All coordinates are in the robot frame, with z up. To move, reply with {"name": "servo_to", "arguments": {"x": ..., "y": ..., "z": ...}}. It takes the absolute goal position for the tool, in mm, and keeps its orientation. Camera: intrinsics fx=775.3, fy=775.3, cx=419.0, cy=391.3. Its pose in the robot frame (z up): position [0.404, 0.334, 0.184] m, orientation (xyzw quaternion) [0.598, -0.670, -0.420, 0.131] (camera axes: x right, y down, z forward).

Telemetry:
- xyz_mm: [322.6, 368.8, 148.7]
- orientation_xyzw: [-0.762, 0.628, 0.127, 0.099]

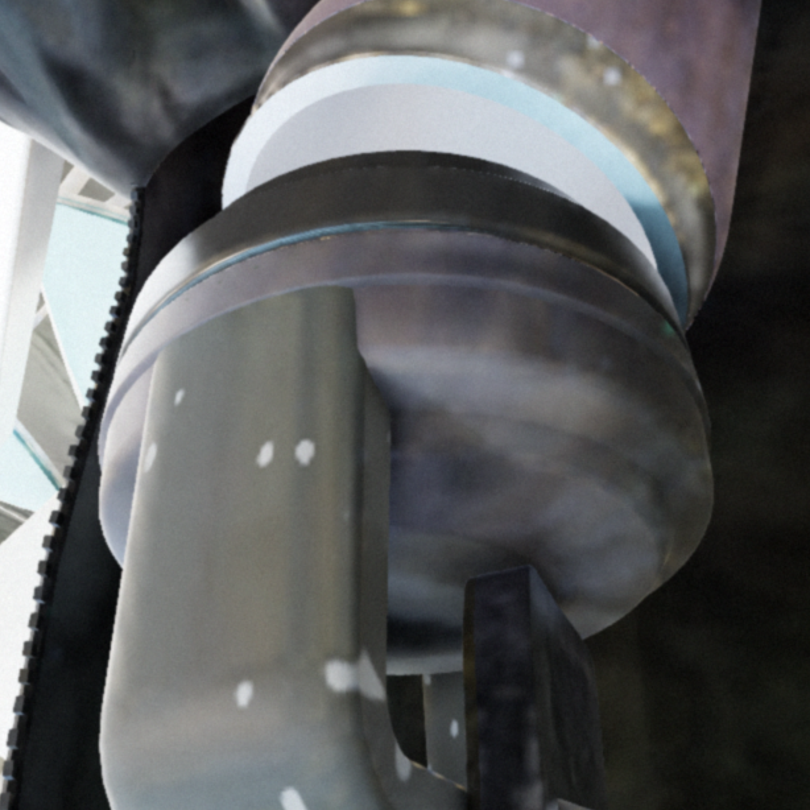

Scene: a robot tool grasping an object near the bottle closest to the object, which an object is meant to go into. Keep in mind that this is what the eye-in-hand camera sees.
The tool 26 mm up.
{"name": "servo_to", "arguments": {"x": 322.6, "y": 368.8, "z": 174.7}}
